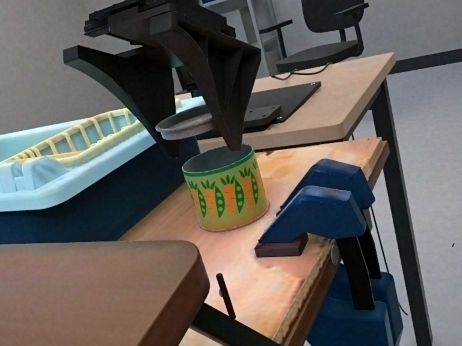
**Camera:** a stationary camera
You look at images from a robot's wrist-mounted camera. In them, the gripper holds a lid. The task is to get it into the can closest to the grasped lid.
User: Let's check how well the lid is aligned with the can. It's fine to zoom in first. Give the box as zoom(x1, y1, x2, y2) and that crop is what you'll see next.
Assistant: zoom(160, 80, 300, 220)
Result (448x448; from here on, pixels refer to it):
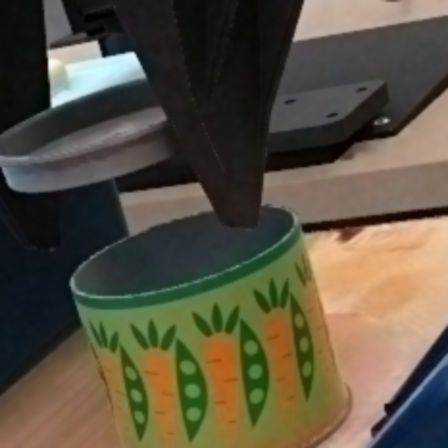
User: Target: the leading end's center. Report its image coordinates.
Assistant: (119, 147)
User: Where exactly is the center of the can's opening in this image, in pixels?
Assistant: (183, 248)
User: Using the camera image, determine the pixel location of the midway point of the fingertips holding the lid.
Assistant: (138, 238)
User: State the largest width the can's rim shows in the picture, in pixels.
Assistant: 228
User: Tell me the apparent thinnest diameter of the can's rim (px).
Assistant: 64
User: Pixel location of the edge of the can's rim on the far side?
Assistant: (173, 220)
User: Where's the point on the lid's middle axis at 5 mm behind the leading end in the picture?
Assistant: (113, 129)
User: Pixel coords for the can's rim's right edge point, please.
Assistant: (293, 215)
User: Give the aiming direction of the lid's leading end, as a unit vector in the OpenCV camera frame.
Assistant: [0.29, 0.90, 0.32]
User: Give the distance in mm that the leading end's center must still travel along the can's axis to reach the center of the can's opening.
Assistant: 33 mm
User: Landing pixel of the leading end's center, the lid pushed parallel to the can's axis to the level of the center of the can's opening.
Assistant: (156, 266)
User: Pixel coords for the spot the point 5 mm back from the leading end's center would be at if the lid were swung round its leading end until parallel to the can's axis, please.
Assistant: (114, 129)
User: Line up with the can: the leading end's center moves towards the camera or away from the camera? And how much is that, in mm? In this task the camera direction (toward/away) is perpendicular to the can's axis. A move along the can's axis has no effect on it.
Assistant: 9 mm away
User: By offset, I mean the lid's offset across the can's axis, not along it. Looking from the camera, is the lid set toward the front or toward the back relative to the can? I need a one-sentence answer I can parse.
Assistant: It is set toward the front.
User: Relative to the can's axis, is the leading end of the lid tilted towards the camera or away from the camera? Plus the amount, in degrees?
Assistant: 0 deg
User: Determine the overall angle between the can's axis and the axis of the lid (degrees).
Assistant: 1
